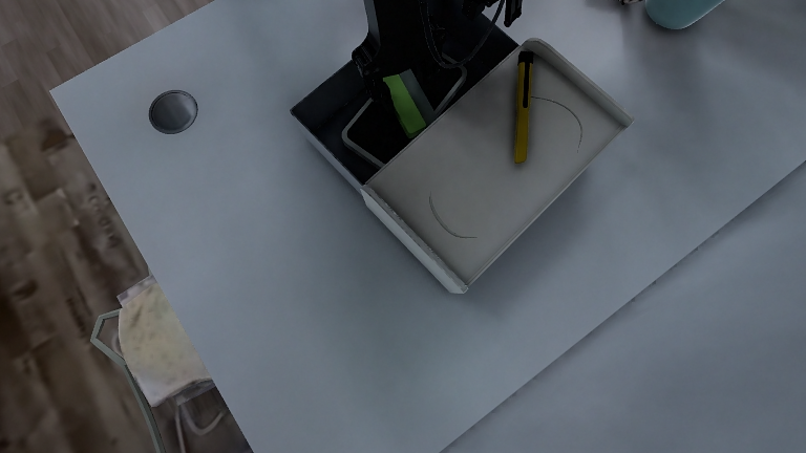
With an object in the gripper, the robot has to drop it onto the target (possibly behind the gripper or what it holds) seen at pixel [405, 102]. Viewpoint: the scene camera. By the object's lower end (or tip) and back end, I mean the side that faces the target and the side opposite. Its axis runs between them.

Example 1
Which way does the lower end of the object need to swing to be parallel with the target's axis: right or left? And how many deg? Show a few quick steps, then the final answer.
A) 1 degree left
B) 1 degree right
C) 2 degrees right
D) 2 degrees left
Lower end at (405, 99)
10 mm back along its center line: (406, 95)
If it were straight, that would be at (406, 94)
The difference has a component of 0.4 px right
At about 0.89 px/mm, that's 0.4 / 0.89 = 0.4 mm
Its back end leans asin(0.4 / 10) = 2° that way, so its lower end points left
Answer: C
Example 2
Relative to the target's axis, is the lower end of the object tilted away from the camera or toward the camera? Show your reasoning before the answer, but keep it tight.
If it were straight, the object would be seen about 32° from end-on
It's seen about 27° from end-on
Its back end leans 32 - 27 = 5° toward the camera, so its lower end points away from the camera
Answer: Away
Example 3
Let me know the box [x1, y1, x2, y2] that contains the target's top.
[336, 37, 471, 174]
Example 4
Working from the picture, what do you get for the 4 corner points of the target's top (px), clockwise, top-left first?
(419, 37), (471, 70), (390, 174), (336, 136)
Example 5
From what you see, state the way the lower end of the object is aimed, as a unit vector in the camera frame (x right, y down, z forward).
[-0.05, 0.10, 0.99]
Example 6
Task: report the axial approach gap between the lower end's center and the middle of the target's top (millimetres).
7.4 mm
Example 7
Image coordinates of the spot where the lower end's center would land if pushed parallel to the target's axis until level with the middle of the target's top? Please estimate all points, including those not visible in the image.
(405, 103)
